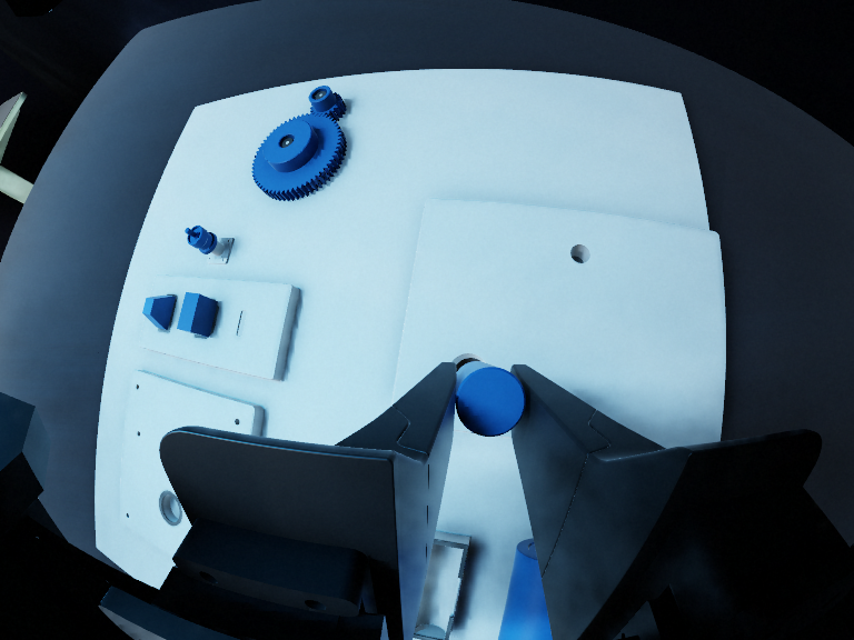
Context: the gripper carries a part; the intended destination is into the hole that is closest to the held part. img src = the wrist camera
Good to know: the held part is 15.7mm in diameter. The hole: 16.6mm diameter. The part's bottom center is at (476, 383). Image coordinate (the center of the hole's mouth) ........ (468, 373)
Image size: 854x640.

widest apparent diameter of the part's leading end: 46 px
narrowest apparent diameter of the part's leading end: 45 px
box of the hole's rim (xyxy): [448, 353, 488, 393]
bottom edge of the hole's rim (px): (468, 393)
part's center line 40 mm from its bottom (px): (487, 397)
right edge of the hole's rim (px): (488, 372)
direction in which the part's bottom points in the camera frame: [0.06, 0.08, 1.00]
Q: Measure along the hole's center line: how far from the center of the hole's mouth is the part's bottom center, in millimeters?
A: Unclear from nearly end-on: probably 15 to 32 mm. A look from the side would settle it.
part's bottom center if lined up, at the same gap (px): (461, 366)
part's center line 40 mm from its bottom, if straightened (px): (466, 373)
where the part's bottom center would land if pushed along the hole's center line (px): (480, 387)
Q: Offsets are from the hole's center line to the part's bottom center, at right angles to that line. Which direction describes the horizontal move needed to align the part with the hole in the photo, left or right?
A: Left
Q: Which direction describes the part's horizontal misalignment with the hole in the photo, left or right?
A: Right
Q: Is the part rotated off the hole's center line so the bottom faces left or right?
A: left
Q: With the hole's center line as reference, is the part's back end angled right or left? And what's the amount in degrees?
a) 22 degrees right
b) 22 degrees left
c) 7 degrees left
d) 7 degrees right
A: d
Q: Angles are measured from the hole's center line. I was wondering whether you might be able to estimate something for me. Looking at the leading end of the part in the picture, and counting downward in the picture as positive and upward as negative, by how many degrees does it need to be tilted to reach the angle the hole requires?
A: +9°
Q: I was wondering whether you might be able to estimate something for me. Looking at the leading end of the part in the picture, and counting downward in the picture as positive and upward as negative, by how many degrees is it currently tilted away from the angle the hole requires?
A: -9°
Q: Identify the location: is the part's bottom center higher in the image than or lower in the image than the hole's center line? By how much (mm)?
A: lower, 6.2 mm
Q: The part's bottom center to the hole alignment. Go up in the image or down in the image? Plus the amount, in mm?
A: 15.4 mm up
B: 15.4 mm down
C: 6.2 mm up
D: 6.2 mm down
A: C
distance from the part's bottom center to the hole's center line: 7.9 mm
